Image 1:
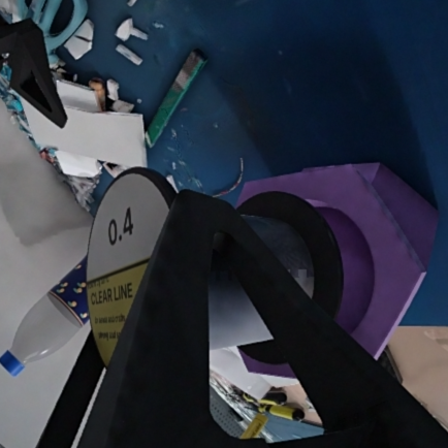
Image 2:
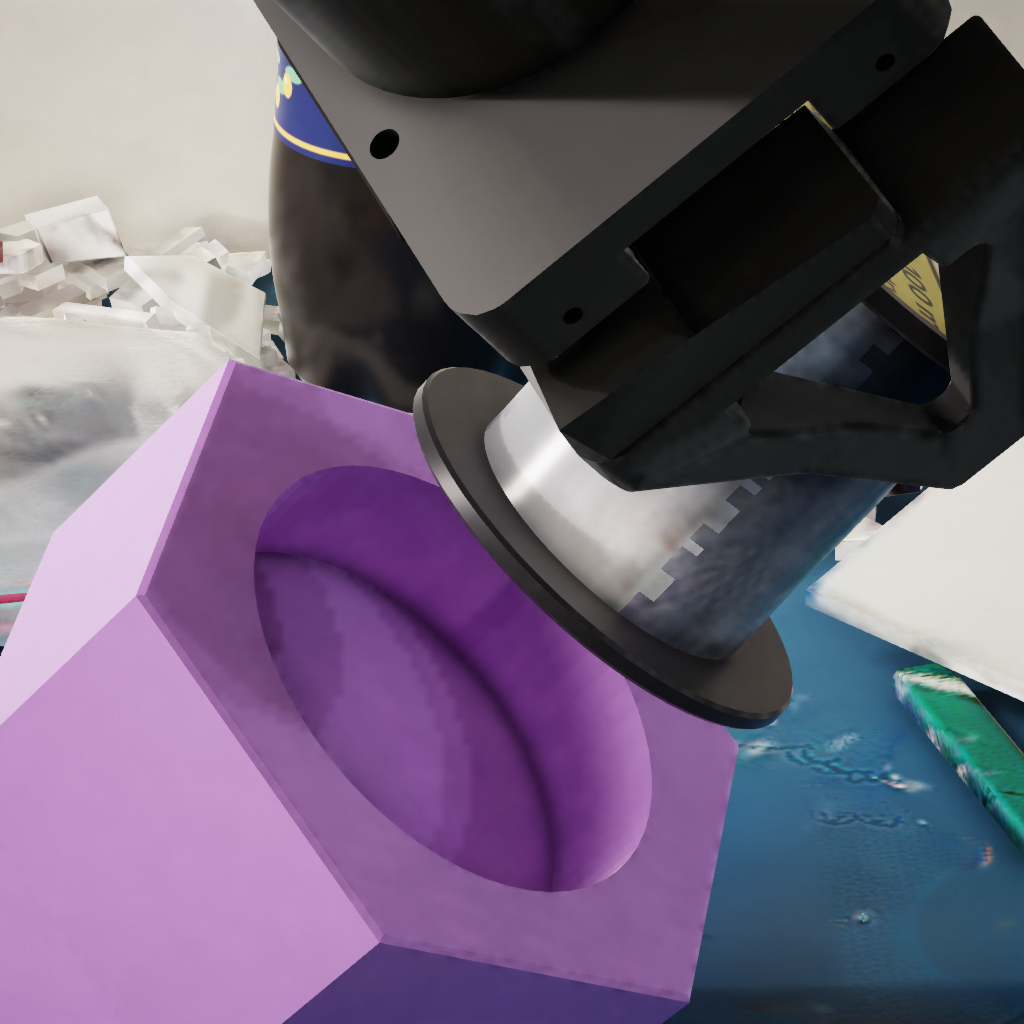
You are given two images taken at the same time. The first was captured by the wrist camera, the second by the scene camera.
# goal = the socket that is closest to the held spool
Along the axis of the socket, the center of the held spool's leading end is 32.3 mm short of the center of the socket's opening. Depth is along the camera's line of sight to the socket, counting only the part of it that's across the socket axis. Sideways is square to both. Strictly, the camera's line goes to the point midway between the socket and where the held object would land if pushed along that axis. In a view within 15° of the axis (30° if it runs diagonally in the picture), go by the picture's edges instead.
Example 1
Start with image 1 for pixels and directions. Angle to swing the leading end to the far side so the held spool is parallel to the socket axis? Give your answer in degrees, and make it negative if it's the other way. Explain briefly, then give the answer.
If it were straight, the held spool would be seen about 27° from end-on
It's seen about 42° from end-on
Its back end leans 42 - 27 = 15° to the far side, so its leading end points to the near side
Answer: +15
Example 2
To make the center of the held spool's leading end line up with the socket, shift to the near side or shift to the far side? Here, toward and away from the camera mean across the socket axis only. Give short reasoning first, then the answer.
Image 1: leading end at (270, 278), socket at (299, 276)
Image 2: leading end at (598, 552), socket at (458, 673)
Let g be the gap along the axis, d the offset away from image 1's camera, and s the offset downward in image 1
s ≈ 0.2 mm
In image 1 it looks 11.6 mm out along the axis: 0.39 g + 0.92 d = 11.6
In image 2 it looks 25.9 mm out along the axis: 0.82 g + 0.53 d - 0.21 s = 25.9
Solving: g = 32.4 mm, d = -1.1 mm
Answer: far side
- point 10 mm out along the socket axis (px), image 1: (291, 276)
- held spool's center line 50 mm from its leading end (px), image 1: (161, 282)
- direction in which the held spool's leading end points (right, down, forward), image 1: [0.86, 0.02, 0.52]
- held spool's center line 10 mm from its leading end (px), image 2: (644, 503)
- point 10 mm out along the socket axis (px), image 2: (501, 636)
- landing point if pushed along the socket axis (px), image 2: (456, 676)
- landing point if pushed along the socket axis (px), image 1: (301, 276)
